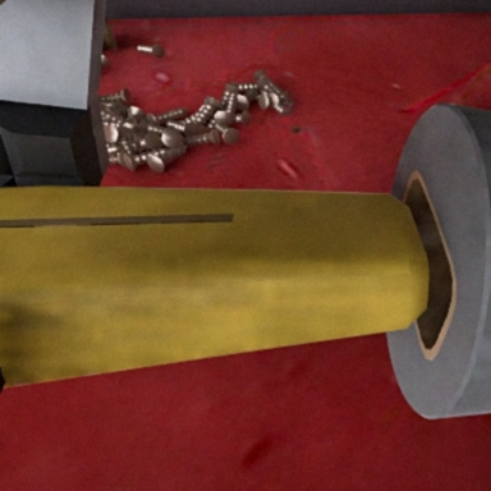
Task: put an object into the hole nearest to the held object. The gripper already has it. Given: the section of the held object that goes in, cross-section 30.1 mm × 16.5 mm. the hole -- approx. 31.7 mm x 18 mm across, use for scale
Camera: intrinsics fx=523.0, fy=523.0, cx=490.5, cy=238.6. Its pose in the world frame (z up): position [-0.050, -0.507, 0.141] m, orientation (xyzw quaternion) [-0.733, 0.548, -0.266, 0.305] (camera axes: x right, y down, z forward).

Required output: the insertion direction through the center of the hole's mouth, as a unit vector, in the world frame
[0.51, -0.81, -0.28]

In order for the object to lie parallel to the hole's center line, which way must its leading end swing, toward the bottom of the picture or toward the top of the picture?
down

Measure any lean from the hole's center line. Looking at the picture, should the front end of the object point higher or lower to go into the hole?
lower

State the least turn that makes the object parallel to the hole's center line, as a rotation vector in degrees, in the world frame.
[9, 5, 3]

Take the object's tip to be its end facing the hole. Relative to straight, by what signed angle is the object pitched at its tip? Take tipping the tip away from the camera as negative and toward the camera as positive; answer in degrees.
+9°

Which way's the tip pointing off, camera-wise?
Toward the camera.

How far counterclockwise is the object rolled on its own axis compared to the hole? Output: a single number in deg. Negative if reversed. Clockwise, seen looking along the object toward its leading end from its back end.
12

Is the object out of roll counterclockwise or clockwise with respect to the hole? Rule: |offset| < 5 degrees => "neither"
counterclockwise

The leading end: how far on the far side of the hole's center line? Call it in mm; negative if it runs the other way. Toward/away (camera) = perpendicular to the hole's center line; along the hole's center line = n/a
-2.5

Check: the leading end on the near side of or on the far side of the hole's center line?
near side

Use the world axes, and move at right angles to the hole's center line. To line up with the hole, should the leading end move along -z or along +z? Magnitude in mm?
1.9 mm -z

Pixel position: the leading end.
[416, 255]

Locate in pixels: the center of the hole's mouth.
[421, 258]

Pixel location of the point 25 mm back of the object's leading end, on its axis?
[257, 264]

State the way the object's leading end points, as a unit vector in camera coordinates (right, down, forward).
[0.95, -0.05, 0.30]

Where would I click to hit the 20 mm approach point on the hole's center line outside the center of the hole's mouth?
[301, 253]

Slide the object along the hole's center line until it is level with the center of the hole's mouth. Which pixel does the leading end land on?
[425, 255]

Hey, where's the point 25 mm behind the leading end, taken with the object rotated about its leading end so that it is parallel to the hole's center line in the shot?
[256, 248]

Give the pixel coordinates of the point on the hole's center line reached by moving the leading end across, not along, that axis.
[412, 257]

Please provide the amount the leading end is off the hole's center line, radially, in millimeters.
2.5
